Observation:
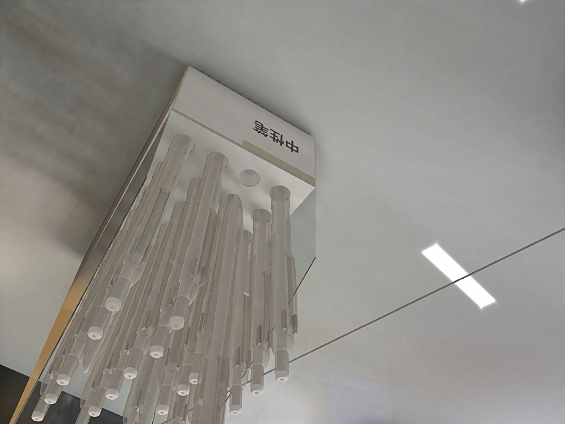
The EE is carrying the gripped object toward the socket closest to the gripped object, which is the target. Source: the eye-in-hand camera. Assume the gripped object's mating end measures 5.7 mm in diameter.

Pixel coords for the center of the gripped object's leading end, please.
(236, 194)
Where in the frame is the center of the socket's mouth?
(249, 178)
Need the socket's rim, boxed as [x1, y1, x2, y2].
[239, 170, 259, 186]
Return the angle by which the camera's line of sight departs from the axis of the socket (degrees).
38.5°
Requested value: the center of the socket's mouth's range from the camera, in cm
23.0 cm
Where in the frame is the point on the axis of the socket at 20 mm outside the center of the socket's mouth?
(245, 206)
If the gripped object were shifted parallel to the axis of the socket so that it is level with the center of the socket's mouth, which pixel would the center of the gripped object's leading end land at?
(240, 171)
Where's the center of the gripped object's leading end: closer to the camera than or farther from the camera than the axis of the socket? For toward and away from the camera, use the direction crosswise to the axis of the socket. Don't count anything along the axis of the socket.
closer
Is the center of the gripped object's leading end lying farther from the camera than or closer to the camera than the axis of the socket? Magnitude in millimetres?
closer, 3.3 mm
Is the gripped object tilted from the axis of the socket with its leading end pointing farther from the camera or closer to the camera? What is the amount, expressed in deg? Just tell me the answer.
farther, 0.4°
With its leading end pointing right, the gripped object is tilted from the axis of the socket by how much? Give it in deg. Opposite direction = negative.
-1.4
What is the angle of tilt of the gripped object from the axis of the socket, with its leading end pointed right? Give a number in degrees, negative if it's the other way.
-1.4
